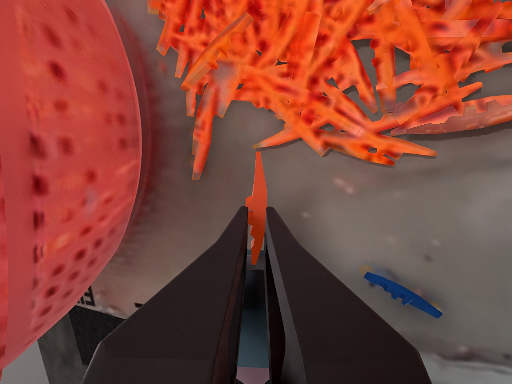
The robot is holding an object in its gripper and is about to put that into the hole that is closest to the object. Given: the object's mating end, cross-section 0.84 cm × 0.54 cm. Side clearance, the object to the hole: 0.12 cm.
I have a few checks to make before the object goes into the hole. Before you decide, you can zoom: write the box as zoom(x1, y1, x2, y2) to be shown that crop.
zoom(210, 180, 320, 290)
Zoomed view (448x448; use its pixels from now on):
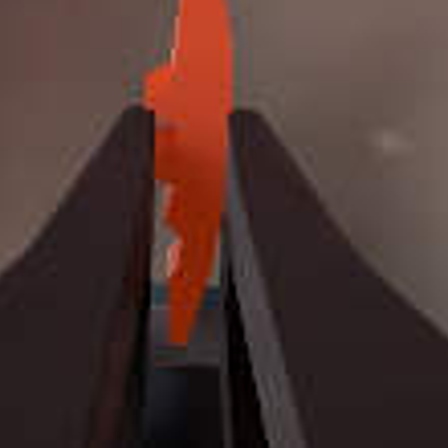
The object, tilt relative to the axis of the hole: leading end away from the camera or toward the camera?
toward
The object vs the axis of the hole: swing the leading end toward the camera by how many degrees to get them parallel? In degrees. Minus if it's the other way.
-9.1
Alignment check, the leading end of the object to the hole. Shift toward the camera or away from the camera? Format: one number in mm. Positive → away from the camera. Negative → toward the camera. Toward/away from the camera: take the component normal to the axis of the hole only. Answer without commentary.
2
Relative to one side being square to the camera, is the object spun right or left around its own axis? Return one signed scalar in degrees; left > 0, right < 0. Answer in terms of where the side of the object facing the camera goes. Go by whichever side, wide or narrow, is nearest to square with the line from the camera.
-2.3
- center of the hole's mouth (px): [180, 335]
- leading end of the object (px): [178, 328]
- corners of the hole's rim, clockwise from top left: [133, 306], [230, 311], [230, 365], [128, 360]
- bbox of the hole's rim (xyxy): [128, 306, 230, 365]
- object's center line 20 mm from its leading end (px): [189, 164]
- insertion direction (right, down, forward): [-0.04, 0.84, 0.54]
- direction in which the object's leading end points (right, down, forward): [-0.06, 0.91, 0.40]
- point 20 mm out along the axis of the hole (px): [188, 194]
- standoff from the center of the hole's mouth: 3 mm
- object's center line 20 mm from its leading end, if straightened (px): [186, 182]
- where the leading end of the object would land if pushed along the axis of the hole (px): [177, 349]
